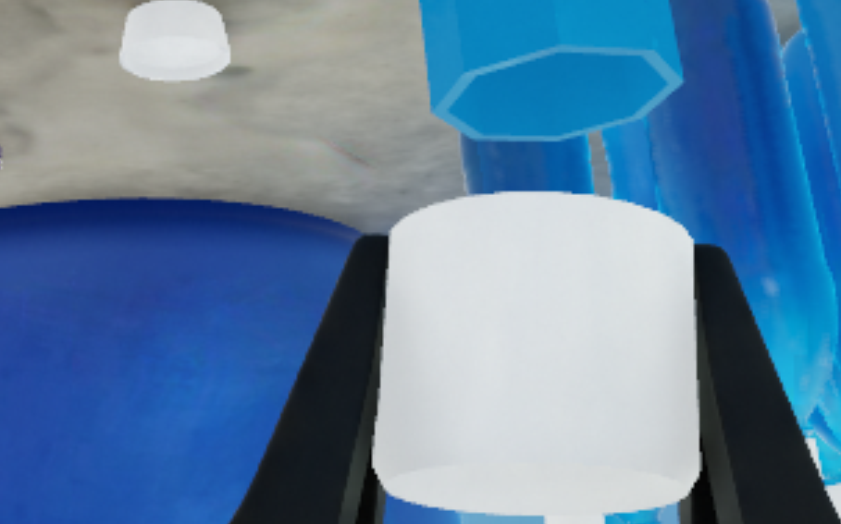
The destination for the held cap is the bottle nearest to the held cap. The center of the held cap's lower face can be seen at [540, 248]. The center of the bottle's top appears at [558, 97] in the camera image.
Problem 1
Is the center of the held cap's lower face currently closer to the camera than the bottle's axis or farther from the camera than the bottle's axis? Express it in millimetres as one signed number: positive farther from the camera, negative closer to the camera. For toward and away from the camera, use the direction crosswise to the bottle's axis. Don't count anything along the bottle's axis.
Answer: 6
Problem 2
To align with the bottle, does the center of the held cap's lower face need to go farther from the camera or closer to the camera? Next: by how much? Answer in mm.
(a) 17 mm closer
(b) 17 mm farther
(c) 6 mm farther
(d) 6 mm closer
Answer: d
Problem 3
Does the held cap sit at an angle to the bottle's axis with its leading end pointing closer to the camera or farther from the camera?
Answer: farther
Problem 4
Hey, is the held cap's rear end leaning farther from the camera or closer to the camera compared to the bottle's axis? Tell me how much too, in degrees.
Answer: closer, 4°
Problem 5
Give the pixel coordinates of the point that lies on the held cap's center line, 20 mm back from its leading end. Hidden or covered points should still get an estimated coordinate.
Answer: [536, 448]
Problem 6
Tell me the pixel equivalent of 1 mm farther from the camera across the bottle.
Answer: 3.7
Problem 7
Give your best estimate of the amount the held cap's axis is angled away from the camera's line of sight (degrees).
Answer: 71°
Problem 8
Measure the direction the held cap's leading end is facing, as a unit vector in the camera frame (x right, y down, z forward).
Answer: [0.02, -0.90, 0.44]
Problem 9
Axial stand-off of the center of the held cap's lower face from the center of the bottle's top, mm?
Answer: 13 mm
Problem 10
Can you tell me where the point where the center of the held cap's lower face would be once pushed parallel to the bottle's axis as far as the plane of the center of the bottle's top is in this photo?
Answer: [523, 125]
